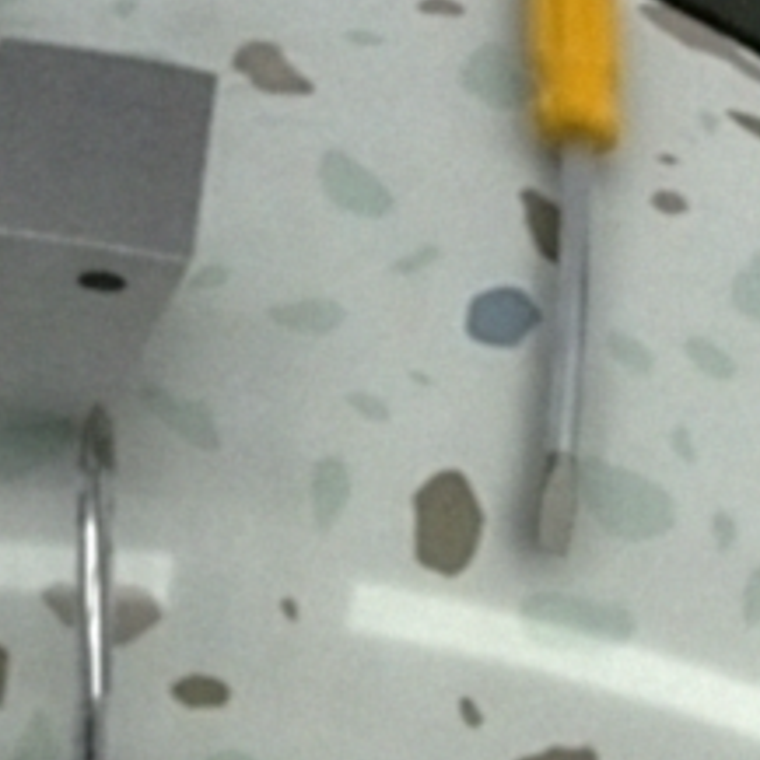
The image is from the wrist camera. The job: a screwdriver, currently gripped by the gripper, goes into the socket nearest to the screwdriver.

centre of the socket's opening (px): (101, 281)
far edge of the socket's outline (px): (100, 292)
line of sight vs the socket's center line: 61 deg
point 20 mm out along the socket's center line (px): (81, 412)
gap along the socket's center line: 17 mm
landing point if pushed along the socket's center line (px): (114, 296)

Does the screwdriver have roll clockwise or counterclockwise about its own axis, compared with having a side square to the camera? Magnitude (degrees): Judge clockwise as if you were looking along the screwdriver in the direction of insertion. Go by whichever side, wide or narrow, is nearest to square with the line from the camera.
Unclear from this view: somewhere between 37 deg clockwise and 6 deg counterclockwise. A closer look or another angle would help.

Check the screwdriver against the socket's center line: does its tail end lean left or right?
right

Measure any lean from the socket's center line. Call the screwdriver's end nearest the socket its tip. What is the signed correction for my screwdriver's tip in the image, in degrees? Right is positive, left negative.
6°

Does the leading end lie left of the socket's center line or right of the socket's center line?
right

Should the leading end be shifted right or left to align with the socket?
left

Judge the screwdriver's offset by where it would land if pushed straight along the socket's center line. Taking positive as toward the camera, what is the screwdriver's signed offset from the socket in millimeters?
-4 mm

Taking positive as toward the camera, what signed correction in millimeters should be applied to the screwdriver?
+4 mm
